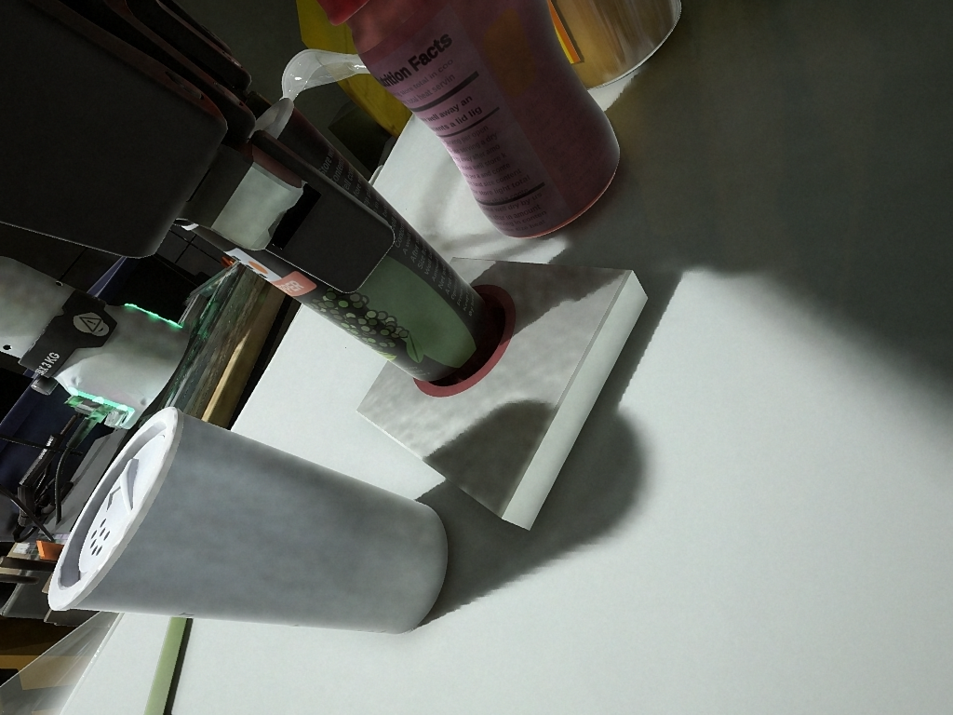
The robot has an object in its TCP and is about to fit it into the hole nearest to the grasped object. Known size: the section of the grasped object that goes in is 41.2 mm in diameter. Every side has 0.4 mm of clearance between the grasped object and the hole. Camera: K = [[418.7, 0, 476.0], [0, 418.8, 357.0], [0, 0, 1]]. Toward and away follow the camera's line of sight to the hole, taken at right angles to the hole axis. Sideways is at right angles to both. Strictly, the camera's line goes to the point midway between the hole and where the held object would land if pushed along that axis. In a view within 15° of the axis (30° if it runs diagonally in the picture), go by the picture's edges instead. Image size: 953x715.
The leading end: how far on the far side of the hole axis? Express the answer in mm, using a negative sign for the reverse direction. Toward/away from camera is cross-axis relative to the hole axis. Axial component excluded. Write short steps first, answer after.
Leading end at (444, 334), hole at (459, 337)
Gap along the axis ≈ 2.6 mm
Pushed straight in, it lands at (448, 337)
Its miss has a component of 8.7 px farther from the camera
Scale that way ≈ 1.53 px/mm
Offset = 8.7 / 1.53 = 5.7 mm
Answer: 5.7
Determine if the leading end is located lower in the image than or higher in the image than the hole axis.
Lower
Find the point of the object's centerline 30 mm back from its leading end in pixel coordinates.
(391, 290)
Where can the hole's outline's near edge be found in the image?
(488, 360)
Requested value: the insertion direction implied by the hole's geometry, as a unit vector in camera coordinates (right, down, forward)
[0.58, 0.48, 0.65]
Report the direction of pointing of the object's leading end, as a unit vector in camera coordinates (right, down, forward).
[0.56, 0.47, 0.68]
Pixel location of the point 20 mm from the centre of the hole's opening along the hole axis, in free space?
(425, 309)
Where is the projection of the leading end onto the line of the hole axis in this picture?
(455, 334)
